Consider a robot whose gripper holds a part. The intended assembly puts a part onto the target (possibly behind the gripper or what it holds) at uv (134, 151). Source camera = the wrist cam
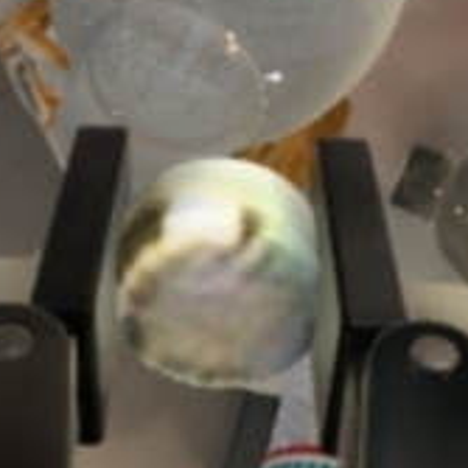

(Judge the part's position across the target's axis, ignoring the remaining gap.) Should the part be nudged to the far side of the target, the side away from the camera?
No

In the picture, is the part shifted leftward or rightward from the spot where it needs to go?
It's shifted rightward.

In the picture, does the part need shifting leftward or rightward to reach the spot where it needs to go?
It needs shifting leftward.

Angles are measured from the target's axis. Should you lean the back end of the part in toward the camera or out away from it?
away

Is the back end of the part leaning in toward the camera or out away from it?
toward

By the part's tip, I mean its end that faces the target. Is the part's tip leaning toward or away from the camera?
It's leaning away from the camera.

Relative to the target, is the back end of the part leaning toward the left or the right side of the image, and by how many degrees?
Toward the right side, 7 degrees

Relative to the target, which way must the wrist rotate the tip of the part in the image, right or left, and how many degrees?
Right, 7 degrees

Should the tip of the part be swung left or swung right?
It should be swung right.
